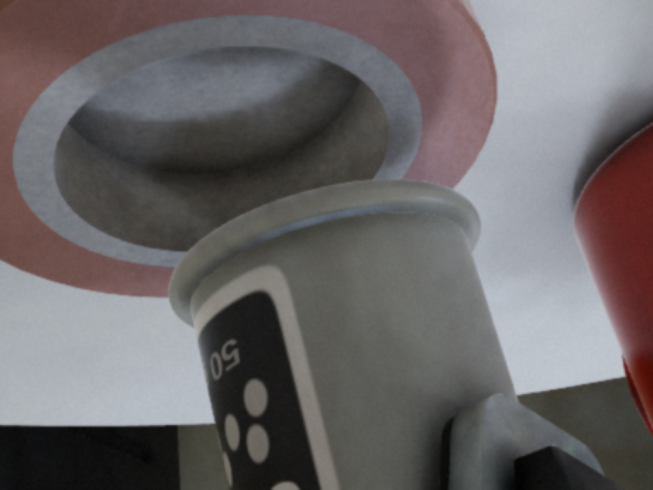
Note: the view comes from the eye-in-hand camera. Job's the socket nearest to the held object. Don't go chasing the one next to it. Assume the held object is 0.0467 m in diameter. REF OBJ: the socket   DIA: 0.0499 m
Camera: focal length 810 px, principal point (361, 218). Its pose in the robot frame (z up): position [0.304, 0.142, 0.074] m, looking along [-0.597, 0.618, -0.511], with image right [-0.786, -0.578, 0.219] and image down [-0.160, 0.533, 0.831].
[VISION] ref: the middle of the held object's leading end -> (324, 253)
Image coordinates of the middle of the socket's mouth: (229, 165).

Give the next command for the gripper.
Tilt the held object's tail end 2.1° left and 6.1° closer to the camera, pivoting on its leading end. Shift the held object 11.4 mm left and 5.6 mm closer to the camera. Then guide it straight in.
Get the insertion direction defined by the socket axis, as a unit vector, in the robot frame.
[0.00, 0.00, -1.00]
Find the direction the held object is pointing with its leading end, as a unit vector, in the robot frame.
[0.09, -0.06, -0.99]
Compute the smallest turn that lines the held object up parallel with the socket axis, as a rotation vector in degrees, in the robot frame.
[4, 5, 0]
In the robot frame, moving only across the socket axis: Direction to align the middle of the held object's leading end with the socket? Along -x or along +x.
+x
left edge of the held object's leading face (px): (170, 290)
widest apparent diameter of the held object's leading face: 314 px
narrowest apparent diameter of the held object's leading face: 123 px
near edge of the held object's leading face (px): (318, 180)
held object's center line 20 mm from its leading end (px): (358, 382)
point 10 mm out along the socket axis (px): (238, 220)
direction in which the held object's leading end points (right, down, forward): [-0.26, -0.87, 0.41]
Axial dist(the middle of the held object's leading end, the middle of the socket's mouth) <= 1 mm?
no
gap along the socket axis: 15.2 mm
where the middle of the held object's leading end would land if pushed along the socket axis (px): (306, 172)
